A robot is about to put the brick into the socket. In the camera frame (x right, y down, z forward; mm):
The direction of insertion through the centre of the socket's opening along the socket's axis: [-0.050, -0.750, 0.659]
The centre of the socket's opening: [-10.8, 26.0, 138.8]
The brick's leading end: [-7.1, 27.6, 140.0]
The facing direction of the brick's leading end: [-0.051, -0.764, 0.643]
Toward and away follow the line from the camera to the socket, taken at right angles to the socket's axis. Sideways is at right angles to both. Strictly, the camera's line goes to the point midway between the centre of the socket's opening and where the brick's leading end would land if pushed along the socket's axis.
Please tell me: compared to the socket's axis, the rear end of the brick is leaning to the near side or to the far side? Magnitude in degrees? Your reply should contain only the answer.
Far side, 1°
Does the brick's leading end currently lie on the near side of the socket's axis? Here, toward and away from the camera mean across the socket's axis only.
No
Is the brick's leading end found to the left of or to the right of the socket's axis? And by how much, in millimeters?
Right, 3.8 mm
